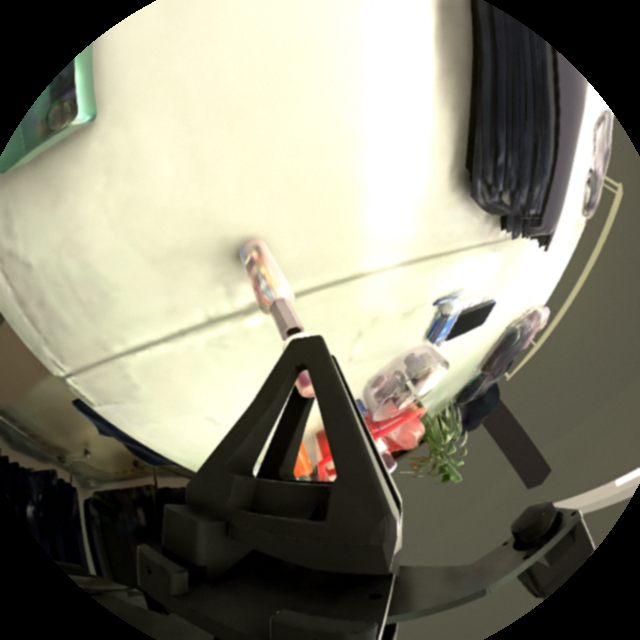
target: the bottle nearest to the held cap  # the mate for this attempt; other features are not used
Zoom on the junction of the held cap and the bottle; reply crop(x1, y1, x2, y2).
crop(230, 280, 330, 380)
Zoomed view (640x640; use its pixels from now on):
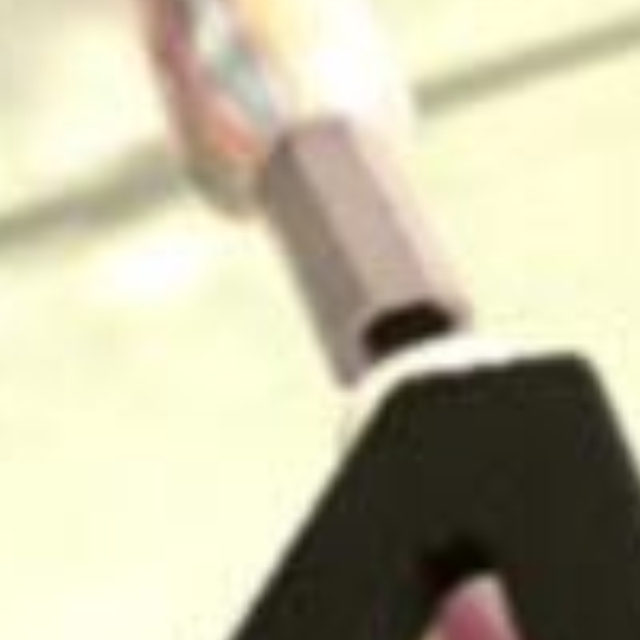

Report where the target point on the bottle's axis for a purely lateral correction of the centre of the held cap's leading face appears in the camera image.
x=446, y=430

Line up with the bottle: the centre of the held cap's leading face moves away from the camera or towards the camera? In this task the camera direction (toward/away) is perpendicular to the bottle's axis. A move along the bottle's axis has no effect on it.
away

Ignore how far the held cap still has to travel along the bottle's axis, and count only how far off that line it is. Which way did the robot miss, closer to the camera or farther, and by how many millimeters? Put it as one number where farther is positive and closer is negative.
-3 mm

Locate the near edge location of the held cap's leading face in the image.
x=402, y=343

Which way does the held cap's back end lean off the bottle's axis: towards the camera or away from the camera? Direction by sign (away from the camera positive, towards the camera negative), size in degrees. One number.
+1

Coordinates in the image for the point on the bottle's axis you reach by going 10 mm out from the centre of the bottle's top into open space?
x=448, y=434

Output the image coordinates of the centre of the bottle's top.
x=403, y=345

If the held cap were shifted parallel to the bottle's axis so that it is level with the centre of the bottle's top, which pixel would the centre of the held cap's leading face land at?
x=392, y=323

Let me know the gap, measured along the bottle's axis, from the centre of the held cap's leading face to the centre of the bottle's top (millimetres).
10 mm

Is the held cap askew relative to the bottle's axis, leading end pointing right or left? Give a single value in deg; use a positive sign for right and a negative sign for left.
+2

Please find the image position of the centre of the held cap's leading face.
x=435, y=407
